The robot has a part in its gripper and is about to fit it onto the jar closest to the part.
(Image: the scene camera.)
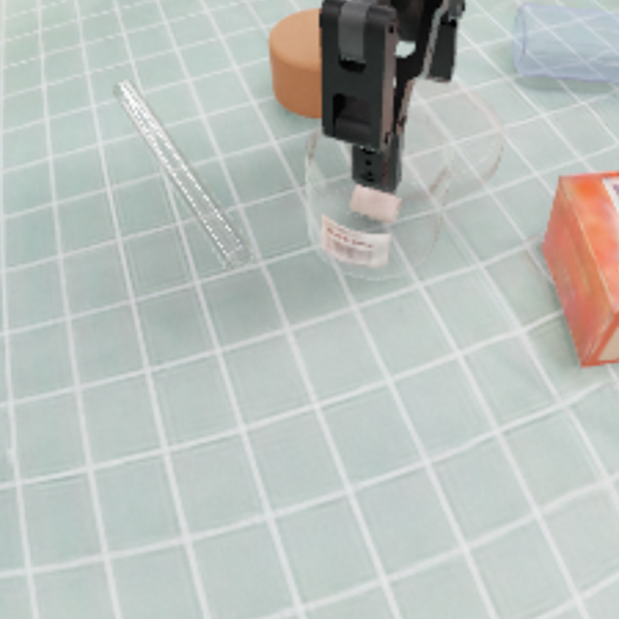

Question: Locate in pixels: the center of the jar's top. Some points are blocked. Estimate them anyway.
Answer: (379, 146)
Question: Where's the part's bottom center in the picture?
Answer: (421, 140)
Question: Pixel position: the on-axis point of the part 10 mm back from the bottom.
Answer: (423, 126)
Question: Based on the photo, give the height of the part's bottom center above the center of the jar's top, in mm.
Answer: 10.4 mm
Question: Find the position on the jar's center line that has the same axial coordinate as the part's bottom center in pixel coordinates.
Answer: (380, 131)
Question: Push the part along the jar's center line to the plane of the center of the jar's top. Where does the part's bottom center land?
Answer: (420, 155)
